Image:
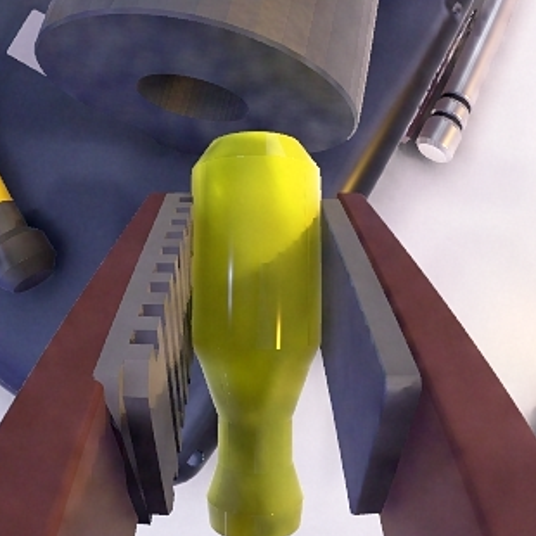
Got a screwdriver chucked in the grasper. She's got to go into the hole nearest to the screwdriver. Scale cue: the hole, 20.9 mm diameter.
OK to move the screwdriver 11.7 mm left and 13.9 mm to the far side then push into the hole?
Not yet. Tilt the screwdriver's rear end 13.3° left and 2.2° to the far side, pivoting on its leading end. Then make that move, and slide it straight in.
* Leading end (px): (255, 144)
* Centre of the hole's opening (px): (192, 99)
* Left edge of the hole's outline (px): (135, 87)
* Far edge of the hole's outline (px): (190, 117)
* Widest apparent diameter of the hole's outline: 116 px
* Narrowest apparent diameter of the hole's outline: 39 px
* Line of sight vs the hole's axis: 70.1°
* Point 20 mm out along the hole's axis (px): (164, 205)
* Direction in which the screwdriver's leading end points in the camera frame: [0.00, -1.00, 0.04]
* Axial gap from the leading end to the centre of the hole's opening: 9.6 mm
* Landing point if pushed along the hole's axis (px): (268, 87)
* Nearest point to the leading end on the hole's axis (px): (178, 148)
